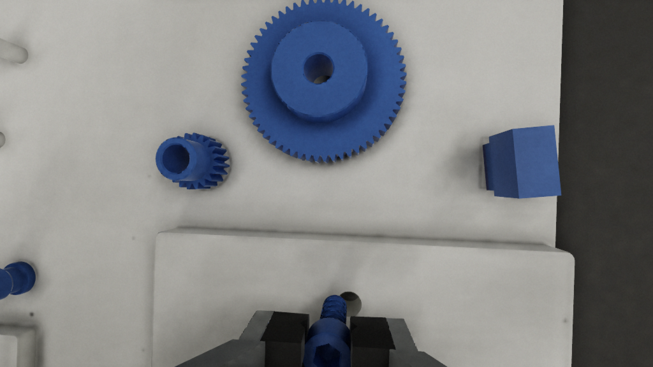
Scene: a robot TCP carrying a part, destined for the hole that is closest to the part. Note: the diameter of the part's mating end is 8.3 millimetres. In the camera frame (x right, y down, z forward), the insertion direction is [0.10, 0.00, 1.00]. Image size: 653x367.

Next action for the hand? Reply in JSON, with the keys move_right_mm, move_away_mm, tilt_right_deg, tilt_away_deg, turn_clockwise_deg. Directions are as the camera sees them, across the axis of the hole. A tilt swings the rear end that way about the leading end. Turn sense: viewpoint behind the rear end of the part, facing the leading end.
{"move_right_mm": 4.8, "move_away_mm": 0.6, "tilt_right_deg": 0, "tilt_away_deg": -3, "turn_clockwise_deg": 0}
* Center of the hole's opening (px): (348, 304)
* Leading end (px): (334, 305)
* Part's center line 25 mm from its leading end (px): (327, 349)
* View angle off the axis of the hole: 22.2°
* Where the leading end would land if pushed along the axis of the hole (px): (335, 300)
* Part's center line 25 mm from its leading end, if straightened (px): (328, 344)
